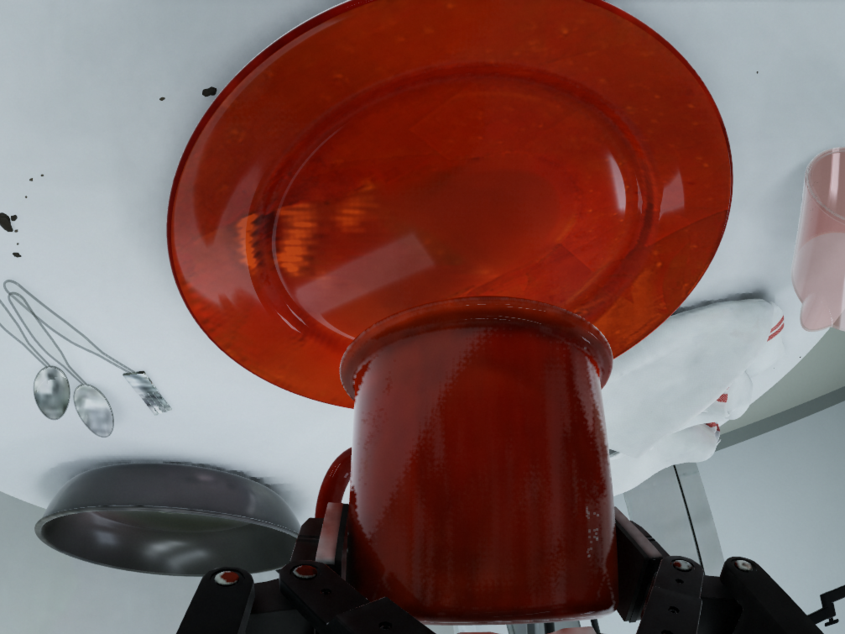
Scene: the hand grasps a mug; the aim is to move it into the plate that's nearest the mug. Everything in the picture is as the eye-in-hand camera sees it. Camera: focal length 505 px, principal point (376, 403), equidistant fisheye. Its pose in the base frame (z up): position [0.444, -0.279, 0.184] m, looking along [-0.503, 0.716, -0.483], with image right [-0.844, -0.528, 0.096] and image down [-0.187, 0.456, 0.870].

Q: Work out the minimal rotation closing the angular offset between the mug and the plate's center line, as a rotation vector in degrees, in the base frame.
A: [8, -4, 0]
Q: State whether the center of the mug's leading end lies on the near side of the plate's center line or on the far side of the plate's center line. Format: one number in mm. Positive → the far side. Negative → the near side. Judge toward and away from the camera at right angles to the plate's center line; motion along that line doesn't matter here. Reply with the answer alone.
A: -18
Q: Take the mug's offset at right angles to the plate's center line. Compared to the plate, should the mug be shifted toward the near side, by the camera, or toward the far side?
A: Toward the far side, 18 mm.
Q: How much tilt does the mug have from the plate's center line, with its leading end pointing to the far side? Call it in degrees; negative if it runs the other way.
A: -2
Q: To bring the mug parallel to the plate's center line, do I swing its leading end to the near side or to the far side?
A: Far side
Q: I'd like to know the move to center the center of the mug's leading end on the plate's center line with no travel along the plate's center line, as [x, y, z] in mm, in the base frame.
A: [-13.5, 11.1, 0.0]
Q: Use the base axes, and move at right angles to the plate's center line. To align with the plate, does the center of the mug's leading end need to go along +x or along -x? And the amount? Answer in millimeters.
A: -x, 14 mm
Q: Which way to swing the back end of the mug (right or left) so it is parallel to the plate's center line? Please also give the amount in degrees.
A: Right, 9°
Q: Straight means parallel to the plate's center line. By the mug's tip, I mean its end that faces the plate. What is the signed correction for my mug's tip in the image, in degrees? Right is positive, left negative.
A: -9°
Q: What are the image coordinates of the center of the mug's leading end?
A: (476, 374)
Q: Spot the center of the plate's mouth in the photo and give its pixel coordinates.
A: (451, 265)
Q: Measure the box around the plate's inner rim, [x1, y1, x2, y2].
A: [176, 5, 693, 398]
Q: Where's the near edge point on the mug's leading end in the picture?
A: (455, 294)
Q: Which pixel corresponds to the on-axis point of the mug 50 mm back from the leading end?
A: (481, 522)
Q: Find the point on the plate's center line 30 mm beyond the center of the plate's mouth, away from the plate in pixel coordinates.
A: (464, 318)
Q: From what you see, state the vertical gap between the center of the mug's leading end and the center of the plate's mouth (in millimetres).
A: 67 mm
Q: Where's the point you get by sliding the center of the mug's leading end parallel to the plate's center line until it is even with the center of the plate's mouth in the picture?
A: (442, 238)
